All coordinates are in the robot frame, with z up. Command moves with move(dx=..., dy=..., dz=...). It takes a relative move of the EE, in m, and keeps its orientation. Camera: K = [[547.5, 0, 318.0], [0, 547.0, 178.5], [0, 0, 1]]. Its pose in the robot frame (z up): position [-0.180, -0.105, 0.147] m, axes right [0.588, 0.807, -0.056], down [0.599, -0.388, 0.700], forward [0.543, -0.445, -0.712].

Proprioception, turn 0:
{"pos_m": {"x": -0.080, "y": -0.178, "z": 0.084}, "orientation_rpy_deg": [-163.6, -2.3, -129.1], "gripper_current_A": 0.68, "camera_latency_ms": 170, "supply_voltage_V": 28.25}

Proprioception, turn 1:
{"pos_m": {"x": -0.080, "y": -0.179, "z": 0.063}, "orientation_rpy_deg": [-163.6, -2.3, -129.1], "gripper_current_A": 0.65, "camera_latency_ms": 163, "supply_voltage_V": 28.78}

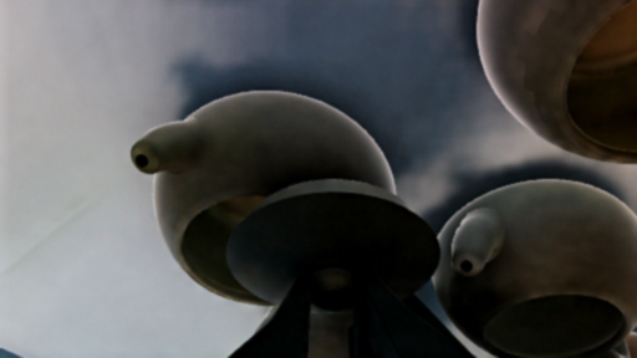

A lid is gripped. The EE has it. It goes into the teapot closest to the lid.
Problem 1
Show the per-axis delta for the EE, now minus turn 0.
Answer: {"x": 0.000, "y": -0.001, "z": -0.021}
